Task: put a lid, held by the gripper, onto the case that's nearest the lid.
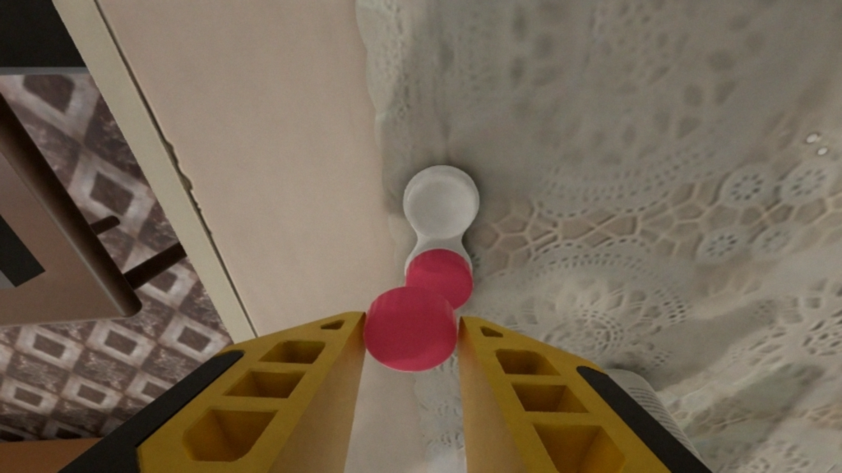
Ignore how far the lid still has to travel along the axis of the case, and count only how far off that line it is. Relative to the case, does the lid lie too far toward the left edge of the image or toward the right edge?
It lies too far toward the left edge.
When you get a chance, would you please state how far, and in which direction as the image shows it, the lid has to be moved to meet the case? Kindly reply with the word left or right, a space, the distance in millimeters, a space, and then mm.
right 11 mm
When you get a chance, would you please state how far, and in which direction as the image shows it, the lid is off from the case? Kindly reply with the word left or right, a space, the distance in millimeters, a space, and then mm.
left 11 mm
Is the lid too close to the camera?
No.
